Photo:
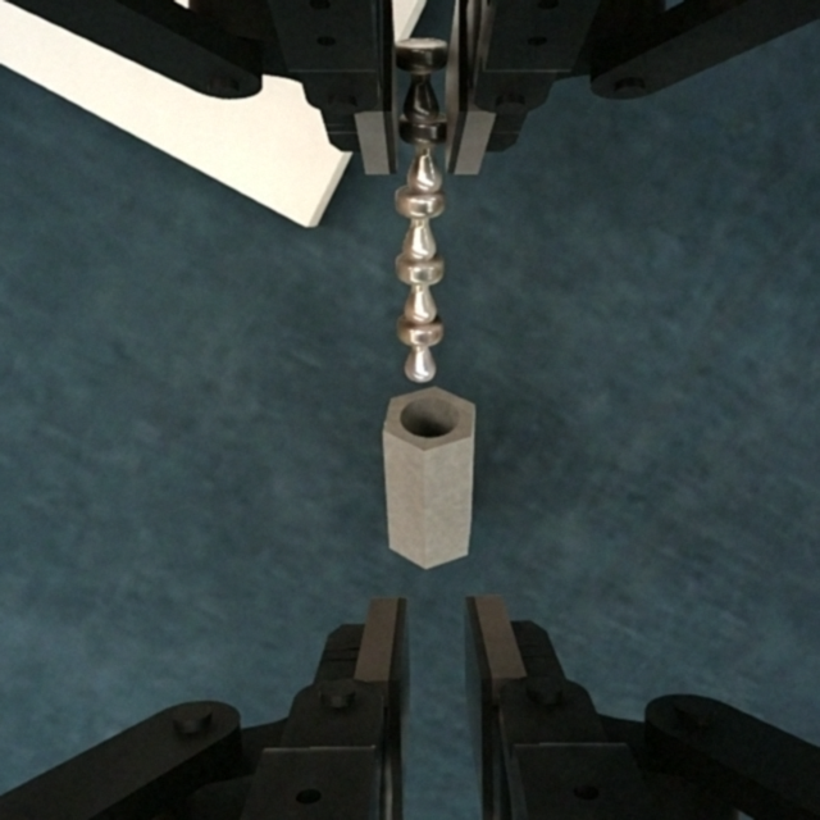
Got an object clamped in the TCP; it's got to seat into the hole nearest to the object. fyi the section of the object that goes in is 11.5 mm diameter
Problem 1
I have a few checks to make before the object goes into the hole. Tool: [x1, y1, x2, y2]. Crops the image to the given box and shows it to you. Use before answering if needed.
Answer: [260, 140, 590, 470]
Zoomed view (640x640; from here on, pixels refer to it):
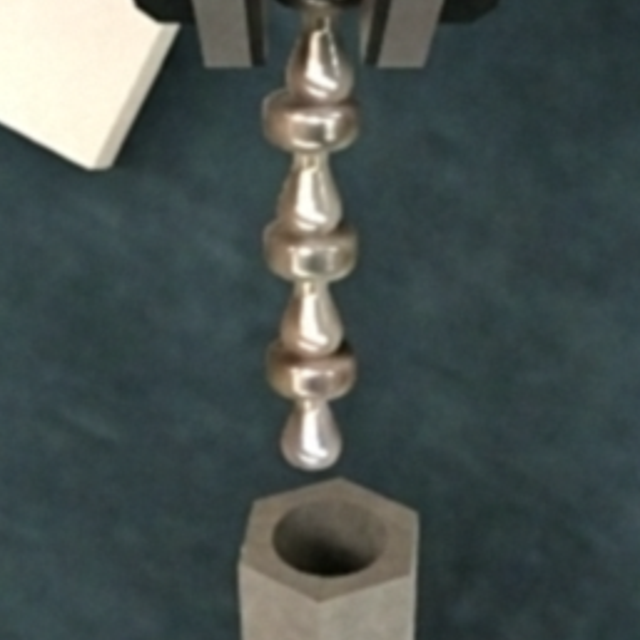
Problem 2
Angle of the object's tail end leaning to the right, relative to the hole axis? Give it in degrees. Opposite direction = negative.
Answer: 1.0
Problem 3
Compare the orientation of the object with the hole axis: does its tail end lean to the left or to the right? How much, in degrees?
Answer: 1.0° right
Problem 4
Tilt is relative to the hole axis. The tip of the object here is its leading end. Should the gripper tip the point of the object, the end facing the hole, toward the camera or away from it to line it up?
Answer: Away from it
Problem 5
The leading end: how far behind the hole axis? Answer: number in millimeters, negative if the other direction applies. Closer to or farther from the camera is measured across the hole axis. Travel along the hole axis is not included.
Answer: 5
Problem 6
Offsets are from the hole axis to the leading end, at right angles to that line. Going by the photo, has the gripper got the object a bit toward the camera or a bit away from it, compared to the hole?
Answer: A bit away from the camera, 5 mm.
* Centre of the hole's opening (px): (329, 537)
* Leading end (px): (311, 460)
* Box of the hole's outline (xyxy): [271, 499, 387, 577]
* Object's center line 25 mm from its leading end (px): (311, 284)
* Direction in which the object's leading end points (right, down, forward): [0.00, 0.84, 0.54]
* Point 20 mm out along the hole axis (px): (328, 416)
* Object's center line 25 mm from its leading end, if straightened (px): (308, 298)
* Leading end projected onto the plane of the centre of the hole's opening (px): (312, 513)
